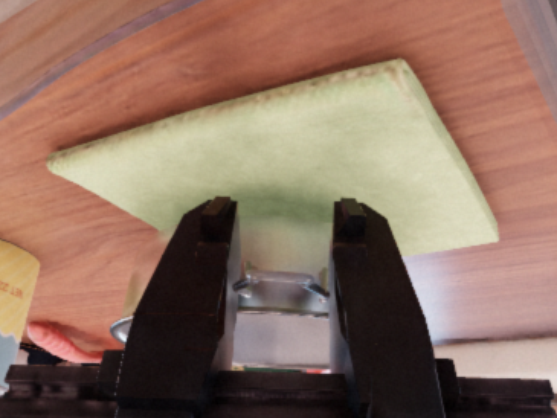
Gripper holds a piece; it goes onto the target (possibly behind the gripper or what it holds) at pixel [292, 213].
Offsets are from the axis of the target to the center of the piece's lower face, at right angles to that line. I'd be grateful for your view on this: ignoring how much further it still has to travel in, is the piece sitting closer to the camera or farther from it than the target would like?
farther

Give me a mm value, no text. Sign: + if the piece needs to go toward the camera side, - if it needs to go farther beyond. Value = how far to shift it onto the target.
25.3

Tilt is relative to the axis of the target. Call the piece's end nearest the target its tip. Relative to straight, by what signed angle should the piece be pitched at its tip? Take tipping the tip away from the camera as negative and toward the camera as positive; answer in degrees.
-2°

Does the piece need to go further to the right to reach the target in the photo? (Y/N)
Y

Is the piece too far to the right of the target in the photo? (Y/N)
N

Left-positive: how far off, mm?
5.8 mm
